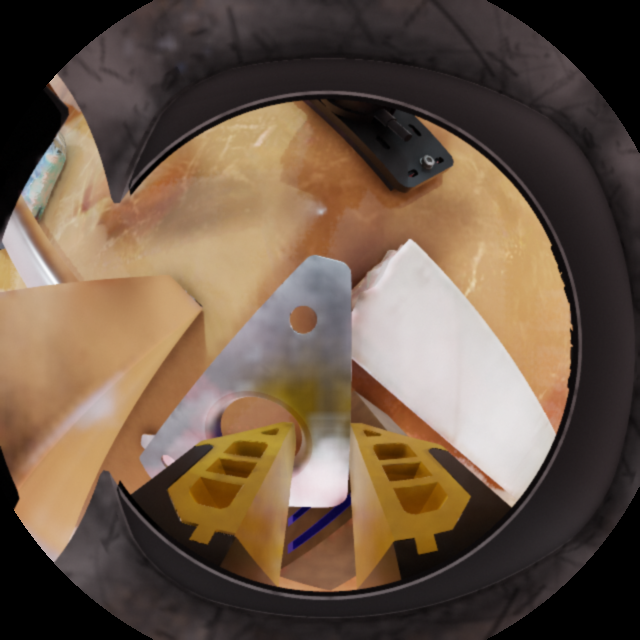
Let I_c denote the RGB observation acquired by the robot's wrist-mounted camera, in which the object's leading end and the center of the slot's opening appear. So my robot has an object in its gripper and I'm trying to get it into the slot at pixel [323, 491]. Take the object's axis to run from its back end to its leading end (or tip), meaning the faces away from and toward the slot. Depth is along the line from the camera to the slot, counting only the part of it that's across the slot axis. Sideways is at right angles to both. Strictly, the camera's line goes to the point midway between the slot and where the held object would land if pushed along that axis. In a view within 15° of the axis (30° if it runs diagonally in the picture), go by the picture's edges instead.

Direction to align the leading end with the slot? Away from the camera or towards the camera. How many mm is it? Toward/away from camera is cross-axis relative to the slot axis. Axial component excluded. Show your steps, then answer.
Leading end at (340, 502), slot at (323, 491)
Gap along the axis ≈ 2.6 mm
Pushed straight in, it lands at (345, 504)
Its miss has a component of 25.0 px towards the camera
Scale that way ≈ 1.01 px/mm
Offset = 25.0 / 1.01 = 24.8 mm
=> Away, 24.8 mm
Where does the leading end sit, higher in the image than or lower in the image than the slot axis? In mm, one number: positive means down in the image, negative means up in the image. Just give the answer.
0.9
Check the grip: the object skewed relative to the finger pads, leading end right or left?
Right
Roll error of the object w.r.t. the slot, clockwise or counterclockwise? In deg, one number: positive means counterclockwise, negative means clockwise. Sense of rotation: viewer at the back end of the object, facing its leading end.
-8
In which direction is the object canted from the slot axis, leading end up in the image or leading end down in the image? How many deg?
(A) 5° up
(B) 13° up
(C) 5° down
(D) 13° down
C
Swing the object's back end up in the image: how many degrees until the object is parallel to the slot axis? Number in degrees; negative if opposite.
-5
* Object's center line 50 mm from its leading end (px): (251, 437)
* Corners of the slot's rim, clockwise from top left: (292, 515), (356, 454), (359, 460), (292, 522)
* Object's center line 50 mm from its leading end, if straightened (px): (244, 446)
